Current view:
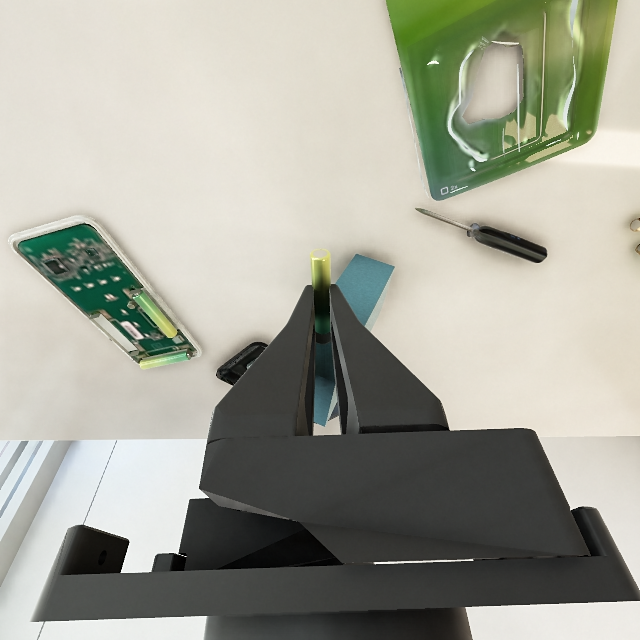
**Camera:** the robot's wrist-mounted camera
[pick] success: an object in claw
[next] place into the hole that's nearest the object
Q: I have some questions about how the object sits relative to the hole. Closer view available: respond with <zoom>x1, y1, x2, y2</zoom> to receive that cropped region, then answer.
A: <zoom>260, 260, 360, 360</zoom>
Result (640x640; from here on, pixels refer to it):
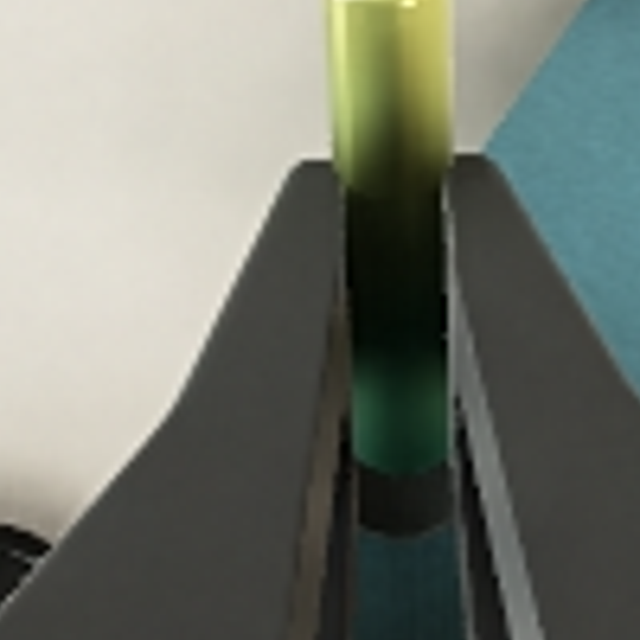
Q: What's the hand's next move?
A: Swing the object's tail end 8° right, pivoting on its leading end. Shift the object 2 mm toward the camera. Then push it straight in.
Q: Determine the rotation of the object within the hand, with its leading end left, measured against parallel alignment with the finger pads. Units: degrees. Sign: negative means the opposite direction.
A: 0
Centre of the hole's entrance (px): (394, 485)
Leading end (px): (403, 447)
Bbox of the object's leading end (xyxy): [349, 409, 456, 486]
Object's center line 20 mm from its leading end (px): (395, 236)
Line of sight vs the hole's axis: 43°
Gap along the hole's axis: 2 mm
